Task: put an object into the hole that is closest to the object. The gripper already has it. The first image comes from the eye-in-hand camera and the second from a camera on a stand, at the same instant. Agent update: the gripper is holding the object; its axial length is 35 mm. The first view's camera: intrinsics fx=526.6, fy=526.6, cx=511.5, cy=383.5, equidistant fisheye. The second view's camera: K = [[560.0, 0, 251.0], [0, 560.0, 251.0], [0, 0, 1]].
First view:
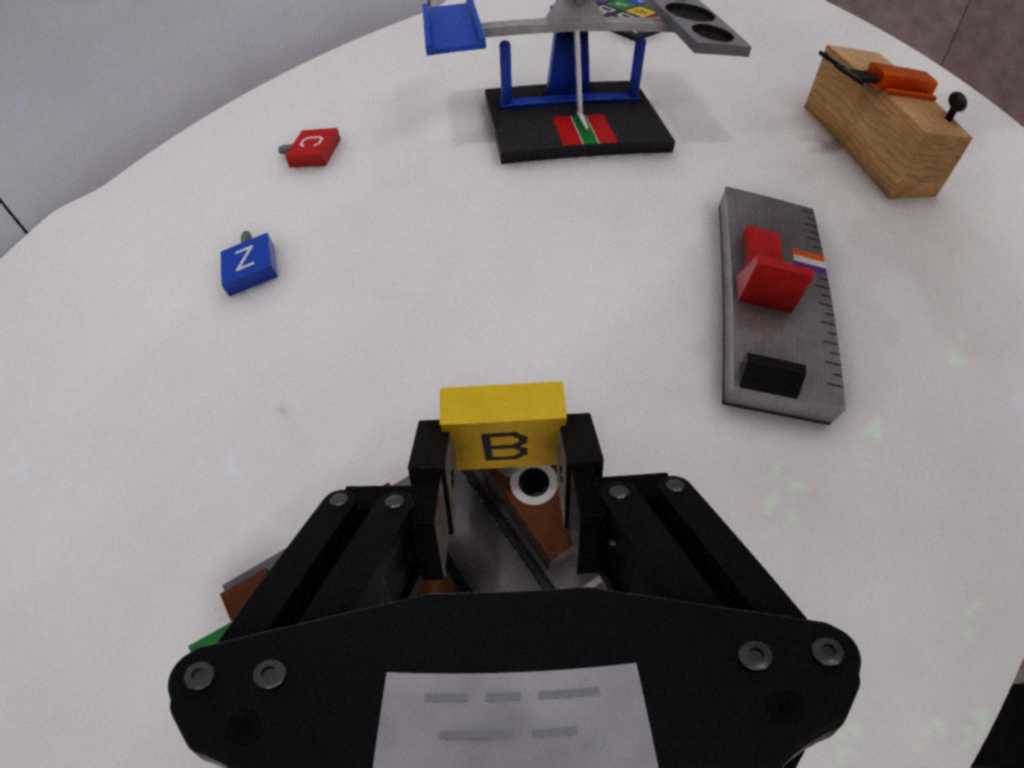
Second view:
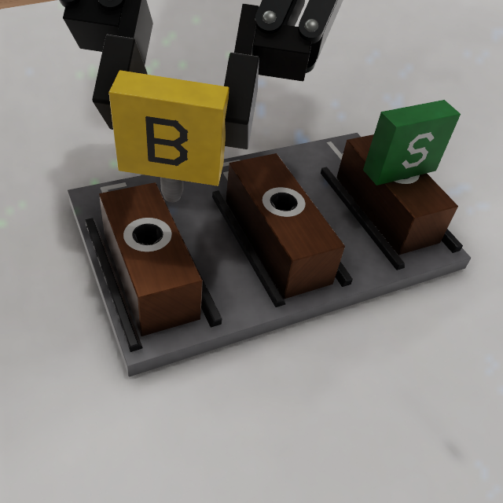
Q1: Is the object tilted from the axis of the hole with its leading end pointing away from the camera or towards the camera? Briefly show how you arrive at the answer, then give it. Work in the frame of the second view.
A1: Leading end at (172, 197)
30 mm back along its center line: (170, 107)
If it were straight, that would be at (171, 102)
The difference has a component of 4.5 px towards the camera
At about 2.39 px/mm, that's 4.5 / 2.39 = 1.9 mm
Its back end leans asin(1.9 / 30) = 4° that way, so its leading end points away from the camera
=> away

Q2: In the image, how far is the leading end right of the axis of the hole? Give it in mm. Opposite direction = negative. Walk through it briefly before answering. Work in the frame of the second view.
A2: Leading end at (172, 197), hole at (147, 234)
Gap along the axis ≈ 15.3 mm
Pushed straight in, it lands at (172, 235)
Its miss has a component of 24.8 px right
Scale that way ≈ 3.43 px/mm
Offset = 24.8 / 3.43 = 7.2 mm
=> 7.2

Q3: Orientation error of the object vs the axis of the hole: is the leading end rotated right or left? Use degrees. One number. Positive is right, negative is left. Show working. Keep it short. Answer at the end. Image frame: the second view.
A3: Leading end at (172, 197)
30 mm back along its center line: (170, 107)
If it were straight, that would be at (171, 102)
The difference has a component of 1.4 px left
At about 4.28 px/mm, that's 1.4 / 4.28 = 0.3 mm
Its back end leans asin(0.3 / 30) = 1° that way, so its leading end points right
=> 1
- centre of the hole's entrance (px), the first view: (534, 482)
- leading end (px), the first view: (508, 468)
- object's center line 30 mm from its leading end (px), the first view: (503, 413)
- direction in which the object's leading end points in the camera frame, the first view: [0.03, 0.54, 0.84]
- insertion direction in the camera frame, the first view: [0.02, 0.48, 0.88]
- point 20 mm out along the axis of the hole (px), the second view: (144, 182)
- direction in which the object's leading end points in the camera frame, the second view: [-0.10, 0.63, 0.77]
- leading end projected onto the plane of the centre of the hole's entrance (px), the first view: (509, 486)
